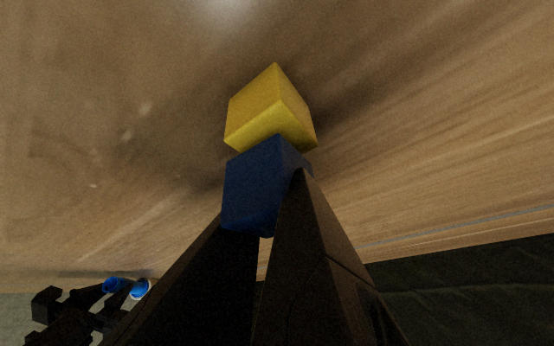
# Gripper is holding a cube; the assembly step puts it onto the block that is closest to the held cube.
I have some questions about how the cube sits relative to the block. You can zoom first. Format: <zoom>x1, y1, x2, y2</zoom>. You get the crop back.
<zoom>170, 60, 360, 250</zoom>
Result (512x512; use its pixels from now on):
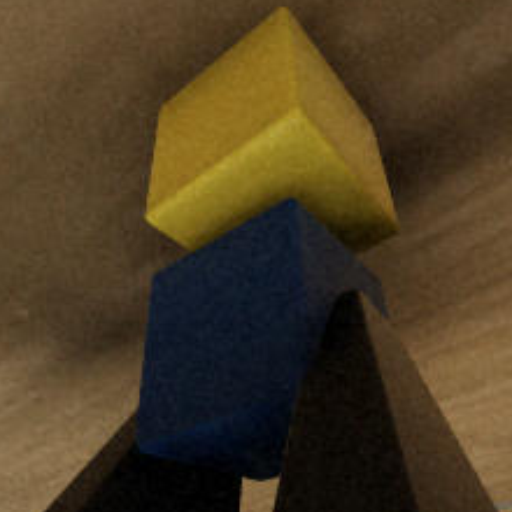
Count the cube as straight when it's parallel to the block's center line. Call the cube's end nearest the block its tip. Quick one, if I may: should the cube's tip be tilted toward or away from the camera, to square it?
Away
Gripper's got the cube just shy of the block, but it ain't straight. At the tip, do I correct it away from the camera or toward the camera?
Away
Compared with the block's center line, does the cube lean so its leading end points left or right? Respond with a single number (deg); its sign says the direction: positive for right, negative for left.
0
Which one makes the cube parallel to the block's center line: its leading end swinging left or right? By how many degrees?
0°
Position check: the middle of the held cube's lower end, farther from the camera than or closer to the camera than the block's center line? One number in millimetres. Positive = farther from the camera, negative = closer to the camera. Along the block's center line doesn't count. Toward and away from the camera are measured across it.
5.5
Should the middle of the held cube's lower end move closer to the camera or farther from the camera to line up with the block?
closer
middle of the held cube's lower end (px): (269,276)
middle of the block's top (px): (277,228)
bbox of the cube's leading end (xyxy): [149, 191, 382, 333]
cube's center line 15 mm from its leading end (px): (274,367)
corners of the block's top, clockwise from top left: (140,221), (299,109), (404,235), (263,305)
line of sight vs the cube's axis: 54°
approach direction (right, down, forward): [-0.07, -0.82, 0.57]
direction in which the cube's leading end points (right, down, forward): [-0.06, -0.84, 0.53]
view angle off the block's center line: 46°
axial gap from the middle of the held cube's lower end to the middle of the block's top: 4.4 mm
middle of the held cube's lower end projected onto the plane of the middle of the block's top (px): (268,254)
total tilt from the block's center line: 3°
